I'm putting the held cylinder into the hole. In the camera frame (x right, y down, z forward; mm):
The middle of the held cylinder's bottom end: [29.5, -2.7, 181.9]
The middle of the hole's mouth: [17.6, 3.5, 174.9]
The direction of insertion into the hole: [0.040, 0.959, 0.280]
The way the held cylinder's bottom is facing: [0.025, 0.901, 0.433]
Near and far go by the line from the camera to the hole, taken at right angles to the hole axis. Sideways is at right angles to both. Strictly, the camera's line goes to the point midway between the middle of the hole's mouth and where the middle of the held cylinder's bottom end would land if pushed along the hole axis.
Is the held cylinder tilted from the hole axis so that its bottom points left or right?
Left
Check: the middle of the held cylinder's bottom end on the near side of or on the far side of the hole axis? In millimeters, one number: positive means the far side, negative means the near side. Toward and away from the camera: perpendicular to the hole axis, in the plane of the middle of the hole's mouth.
9.9
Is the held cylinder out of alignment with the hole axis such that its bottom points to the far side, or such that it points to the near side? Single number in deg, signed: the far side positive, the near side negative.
9
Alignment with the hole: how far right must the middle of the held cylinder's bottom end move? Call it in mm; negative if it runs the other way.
-10.9
